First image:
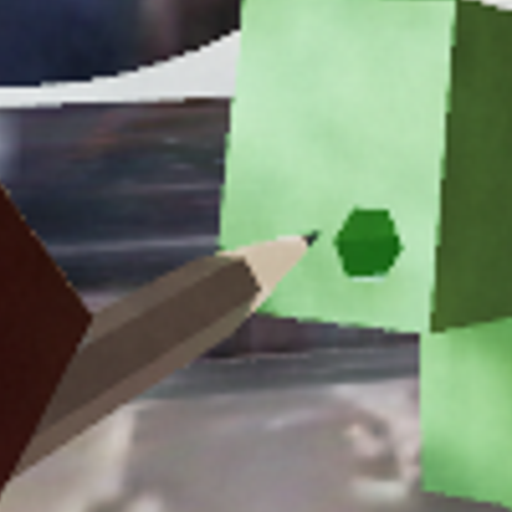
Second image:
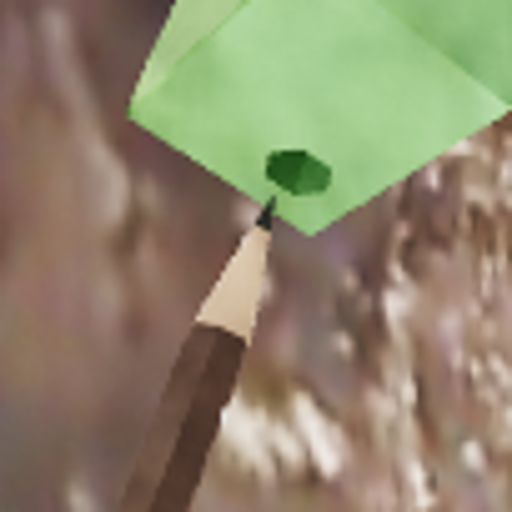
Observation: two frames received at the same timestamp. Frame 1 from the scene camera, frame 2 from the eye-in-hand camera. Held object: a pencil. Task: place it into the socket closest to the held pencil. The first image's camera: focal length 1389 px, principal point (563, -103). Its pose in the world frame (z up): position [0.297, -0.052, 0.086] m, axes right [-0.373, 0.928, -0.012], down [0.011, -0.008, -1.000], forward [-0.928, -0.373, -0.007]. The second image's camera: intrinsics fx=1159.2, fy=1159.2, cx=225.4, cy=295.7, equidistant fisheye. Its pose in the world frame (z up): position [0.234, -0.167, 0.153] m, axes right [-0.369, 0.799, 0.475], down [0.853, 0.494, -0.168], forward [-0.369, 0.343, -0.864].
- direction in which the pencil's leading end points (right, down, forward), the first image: [0.31, -0.06, 0.95]

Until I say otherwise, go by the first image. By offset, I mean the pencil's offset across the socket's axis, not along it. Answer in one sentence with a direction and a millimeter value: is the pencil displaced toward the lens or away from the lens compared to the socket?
It is displaced 2.2 mm away from the lens.

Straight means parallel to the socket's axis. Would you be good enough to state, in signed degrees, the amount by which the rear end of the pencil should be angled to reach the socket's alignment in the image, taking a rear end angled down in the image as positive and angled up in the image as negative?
-15°

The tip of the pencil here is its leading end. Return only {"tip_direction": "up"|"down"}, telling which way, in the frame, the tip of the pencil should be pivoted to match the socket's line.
{"tip_direction": "down"}
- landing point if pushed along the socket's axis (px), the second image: (286, 156)

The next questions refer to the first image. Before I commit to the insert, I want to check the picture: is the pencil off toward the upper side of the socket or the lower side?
It's off toward the upper side in the picture.

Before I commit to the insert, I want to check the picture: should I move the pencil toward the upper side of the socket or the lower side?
Move it toward the lower side in the picture.
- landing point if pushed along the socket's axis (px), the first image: (348, 231)
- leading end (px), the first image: (317, 233)
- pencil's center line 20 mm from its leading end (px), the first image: (205, 300)
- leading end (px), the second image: (273, 198)
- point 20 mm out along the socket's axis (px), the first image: (257, 253)
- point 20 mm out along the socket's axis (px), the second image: (251, 321)
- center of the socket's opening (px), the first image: (367, 244)
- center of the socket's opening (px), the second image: (298, 172)

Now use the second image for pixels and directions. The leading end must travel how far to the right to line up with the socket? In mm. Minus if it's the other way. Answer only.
1.7
